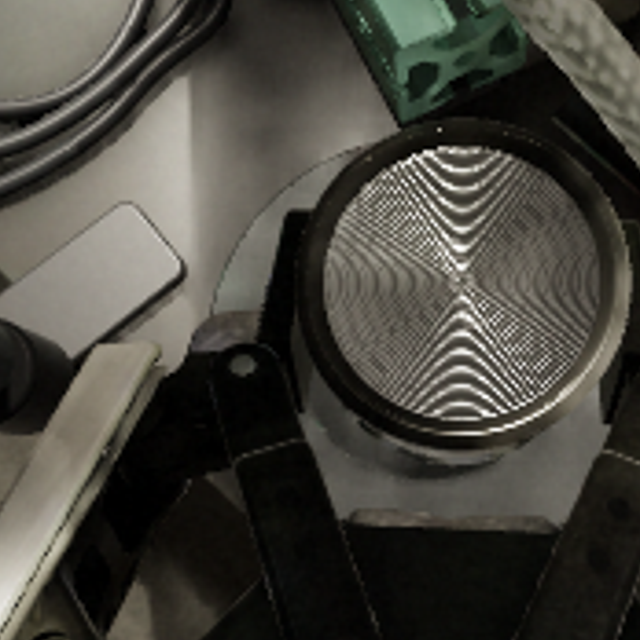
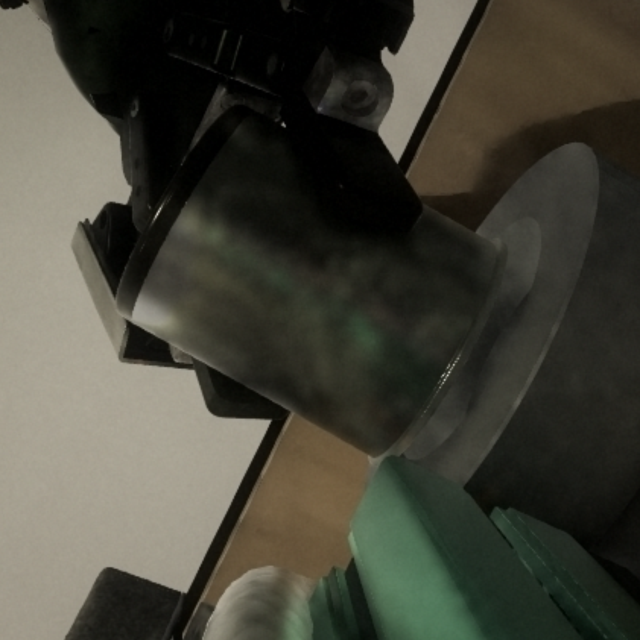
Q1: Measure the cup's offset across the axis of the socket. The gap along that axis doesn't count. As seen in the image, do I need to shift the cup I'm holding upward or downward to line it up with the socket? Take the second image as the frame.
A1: upward

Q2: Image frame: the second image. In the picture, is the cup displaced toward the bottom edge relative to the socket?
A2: Yes

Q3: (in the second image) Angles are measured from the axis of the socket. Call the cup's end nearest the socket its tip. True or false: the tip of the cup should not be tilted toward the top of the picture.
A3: False

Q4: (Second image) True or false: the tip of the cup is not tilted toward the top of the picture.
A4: True

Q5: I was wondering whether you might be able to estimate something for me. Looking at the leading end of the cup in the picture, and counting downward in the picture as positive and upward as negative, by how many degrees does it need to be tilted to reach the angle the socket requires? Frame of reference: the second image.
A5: -2.5°

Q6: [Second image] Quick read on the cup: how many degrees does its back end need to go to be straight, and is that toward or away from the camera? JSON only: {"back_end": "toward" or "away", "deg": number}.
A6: {"back_end": "toward", "deg": 3.3}

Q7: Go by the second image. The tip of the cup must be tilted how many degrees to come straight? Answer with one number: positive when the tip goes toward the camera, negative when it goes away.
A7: -3.3°

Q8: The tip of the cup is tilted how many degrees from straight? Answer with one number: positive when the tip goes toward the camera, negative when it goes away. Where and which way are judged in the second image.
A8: +3.3°
